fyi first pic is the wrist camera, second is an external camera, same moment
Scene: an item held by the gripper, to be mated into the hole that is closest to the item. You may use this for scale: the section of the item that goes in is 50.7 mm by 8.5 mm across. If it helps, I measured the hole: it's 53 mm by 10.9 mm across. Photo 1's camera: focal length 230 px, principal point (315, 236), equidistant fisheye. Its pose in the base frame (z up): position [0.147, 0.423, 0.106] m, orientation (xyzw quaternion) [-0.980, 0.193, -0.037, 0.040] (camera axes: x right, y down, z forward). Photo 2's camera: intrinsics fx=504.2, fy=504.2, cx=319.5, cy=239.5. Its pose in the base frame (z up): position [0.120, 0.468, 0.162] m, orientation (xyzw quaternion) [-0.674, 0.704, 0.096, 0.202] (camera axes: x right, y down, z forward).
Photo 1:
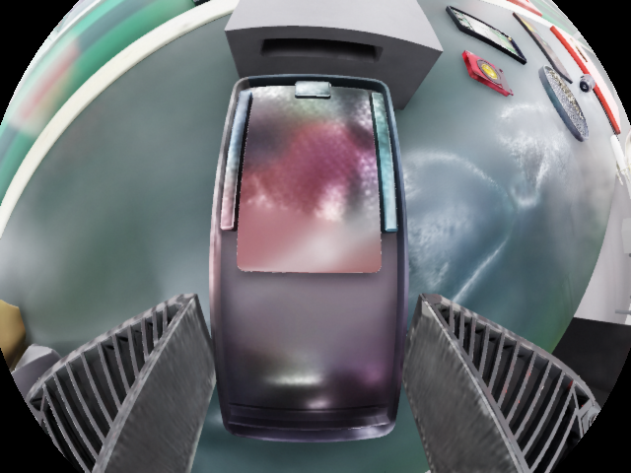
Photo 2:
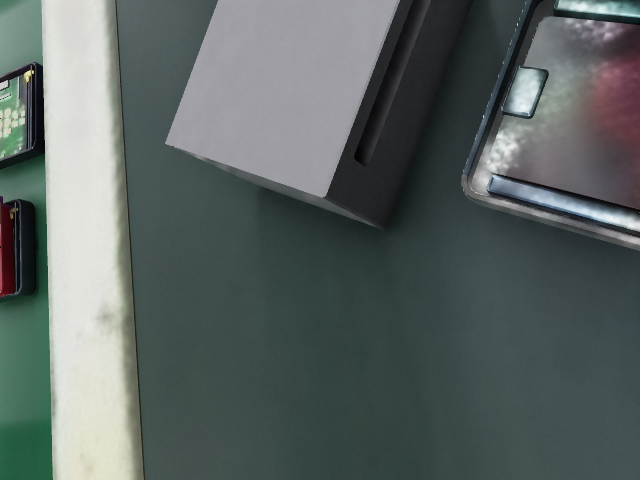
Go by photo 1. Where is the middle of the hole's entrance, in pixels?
(320, 48)

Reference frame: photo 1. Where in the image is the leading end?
(311, 81)

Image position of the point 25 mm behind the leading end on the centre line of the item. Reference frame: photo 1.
(309, 142)

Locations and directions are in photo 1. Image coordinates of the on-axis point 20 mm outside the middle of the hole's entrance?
(320, 78)

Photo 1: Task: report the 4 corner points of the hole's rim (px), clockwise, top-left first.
(256, 39), (384, 47), (377, 64), (260, 57)

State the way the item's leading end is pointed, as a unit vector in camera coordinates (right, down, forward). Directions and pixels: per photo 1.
[0.01, -0.99, 0.12]

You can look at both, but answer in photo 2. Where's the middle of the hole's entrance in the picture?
(395, 70)

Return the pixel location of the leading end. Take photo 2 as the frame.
(495, 93)

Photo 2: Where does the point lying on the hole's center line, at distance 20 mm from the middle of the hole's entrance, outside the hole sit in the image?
(467, 85)

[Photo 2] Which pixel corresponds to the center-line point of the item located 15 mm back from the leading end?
(564, 106)

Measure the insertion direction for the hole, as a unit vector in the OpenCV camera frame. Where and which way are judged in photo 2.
[-0.84, -0.33, 0.44]

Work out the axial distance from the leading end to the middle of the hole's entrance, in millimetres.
29.0

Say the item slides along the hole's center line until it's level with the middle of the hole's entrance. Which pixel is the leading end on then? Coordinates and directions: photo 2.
(383, 70)

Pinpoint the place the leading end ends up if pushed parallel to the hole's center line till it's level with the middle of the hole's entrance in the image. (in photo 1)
(313, 35)

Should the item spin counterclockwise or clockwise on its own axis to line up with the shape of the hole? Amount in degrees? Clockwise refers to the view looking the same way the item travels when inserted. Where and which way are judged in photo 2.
2° clockwise

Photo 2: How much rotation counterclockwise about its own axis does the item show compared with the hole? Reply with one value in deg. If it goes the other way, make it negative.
2

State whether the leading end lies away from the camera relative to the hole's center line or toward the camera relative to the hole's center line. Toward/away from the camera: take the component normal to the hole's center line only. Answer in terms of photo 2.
Toward

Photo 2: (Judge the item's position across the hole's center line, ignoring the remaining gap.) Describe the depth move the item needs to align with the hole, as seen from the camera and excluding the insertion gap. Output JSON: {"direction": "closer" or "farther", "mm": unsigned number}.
{"direction": "farther", "mm": 7.9}

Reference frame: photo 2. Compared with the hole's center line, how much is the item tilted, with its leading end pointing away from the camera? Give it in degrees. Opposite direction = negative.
1

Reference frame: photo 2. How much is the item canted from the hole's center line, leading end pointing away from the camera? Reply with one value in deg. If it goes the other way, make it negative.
1

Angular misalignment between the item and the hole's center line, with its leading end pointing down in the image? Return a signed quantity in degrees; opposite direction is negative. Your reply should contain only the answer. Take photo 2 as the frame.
1

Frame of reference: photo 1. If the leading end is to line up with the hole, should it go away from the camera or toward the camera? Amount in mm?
7.3 mm away
